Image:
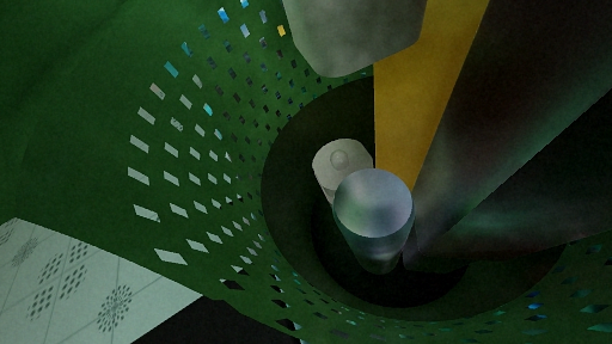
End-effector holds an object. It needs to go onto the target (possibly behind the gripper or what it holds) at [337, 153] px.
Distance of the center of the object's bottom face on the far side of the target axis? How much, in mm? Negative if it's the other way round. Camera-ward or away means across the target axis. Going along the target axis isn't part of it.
4.1
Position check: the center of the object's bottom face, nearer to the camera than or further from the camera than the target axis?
further
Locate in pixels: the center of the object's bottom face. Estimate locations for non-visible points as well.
(350, 37)
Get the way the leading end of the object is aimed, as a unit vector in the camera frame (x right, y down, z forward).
[0.26, 0.51, 0.82]
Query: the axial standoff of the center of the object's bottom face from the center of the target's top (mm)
30.8 mm
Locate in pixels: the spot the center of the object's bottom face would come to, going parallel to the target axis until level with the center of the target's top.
(362, 137)
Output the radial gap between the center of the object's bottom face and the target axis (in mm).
9.4 mm
